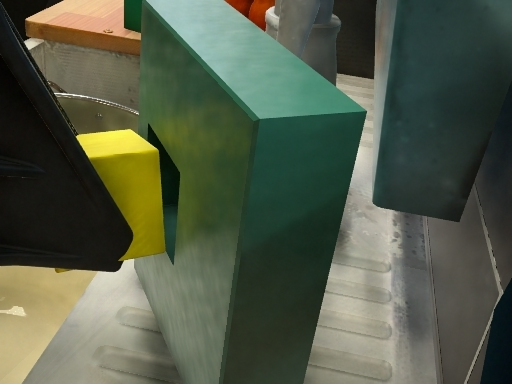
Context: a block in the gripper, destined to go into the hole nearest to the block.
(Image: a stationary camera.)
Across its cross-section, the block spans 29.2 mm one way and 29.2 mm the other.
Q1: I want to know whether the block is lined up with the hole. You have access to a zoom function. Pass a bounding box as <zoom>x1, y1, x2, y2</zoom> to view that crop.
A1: <zoom>0, 50, 270, 320</zoom>
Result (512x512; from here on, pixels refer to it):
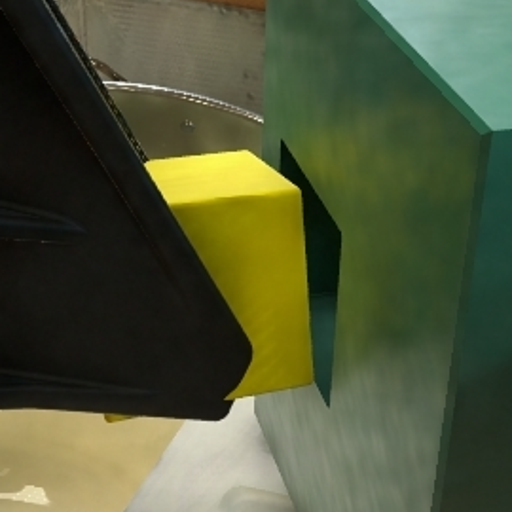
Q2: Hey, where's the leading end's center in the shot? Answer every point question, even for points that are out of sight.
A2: (280, 261)
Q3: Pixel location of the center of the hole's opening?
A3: (304, 271)
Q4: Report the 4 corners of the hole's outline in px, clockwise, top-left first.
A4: (280, 136), (342, 233), (329, 410), (274, 301)
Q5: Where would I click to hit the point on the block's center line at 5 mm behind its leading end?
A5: (248, 266)
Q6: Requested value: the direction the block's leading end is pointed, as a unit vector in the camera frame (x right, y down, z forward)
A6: [0.91, -0.14, 0.40]
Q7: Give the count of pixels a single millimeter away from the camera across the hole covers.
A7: 1.8
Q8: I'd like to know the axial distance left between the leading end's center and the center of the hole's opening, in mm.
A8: 2.6
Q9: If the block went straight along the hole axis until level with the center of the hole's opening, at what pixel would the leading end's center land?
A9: (297, 260)
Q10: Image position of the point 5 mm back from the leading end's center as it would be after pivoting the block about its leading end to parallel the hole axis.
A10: (248, 265)
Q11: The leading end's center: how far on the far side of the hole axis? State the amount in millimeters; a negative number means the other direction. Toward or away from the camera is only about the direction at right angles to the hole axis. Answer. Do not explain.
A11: 3.2
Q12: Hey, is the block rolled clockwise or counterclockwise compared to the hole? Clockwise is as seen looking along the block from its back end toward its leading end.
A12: Counterclockwise
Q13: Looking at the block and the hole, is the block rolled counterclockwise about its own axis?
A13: Yes
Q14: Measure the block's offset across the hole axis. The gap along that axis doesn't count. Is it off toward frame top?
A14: Yes
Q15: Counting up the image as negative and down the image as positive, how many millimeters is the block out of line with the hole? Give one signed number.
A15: -1.8 mm
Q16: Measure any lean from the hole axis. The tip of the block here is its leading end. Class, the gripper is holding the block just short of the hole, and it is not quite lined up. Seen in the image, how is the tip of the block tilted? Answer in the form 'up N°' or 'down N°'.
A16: up 2°
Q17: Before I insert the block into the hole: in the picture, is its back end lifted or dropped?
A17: Dropped
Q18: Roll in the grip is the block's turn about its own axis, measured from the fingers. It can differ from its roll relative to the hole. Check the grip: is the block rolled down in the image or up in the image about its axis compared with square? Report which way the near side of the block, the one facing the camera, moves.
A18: Up
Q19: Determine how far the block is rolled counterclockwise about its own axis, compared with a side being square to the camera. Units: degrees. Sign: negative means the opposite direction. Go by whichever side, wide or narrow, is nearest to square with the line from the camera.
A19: -17
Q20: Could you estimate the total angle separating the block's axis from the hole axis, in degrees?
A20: 2
